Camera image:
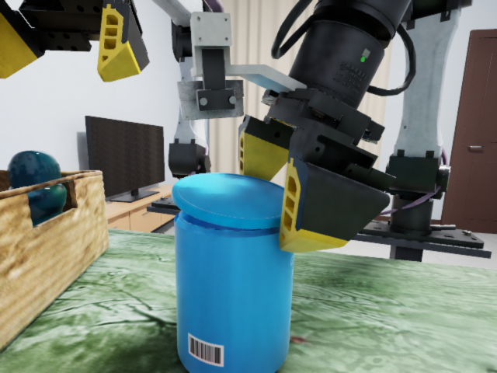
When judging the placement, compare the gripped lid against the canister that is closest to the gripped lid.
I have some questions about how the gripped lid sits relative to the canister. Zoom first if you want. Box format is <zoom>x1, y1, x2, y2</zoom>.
<zoom>110, 80, 350, 320</zoom>
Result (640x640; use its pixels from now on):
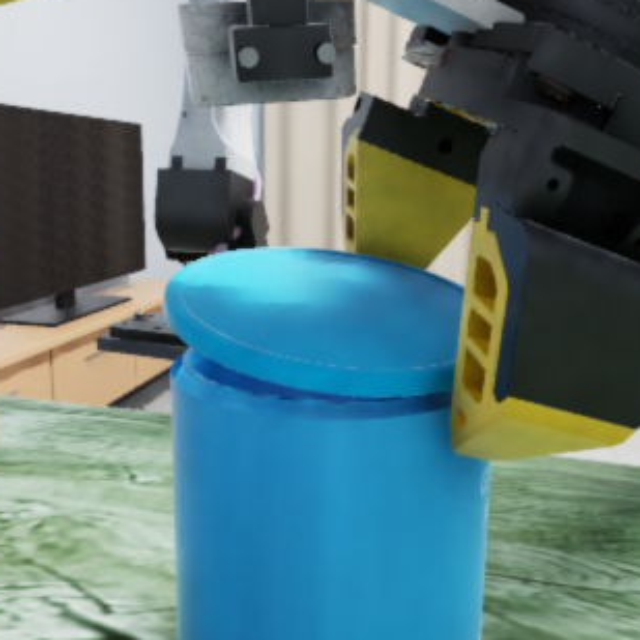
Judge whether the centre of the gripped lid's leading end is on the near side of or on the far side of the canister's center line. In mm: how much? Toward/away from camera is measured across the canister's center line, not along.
Unclear from this view: somewhere between 1 mm to the near side and 9 mm to the far side. I'd look again from closer, or from another side.
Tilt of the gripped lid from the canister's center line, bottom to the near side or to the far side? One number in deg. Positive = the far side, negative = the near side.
+10
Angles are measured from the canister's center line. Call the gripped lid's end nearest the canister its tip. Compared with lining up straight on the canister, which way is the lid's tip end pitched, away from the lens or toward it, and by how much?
Away from the lens, 10°
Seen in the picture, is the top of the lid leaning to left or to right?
right
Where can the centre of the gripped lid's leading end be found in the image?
(337, 314)
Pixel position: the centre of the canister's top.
(335, 351)
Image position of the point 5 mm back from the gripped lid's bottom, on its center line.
(339, 298)
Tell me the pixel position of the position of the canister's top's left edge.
(184, 350)
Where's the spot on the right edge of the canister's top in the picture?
(483, 353)
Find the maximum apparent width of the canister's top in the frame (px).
302
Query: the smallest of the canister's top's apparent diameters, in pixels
82
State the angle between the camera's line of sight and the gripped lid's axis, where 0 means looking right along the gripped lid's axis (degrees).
68
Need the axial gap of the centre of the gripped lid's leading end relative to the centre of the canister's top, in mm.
12
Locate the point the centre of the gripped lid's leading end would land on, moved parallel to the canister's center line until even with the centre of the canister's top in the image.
(336, 351)
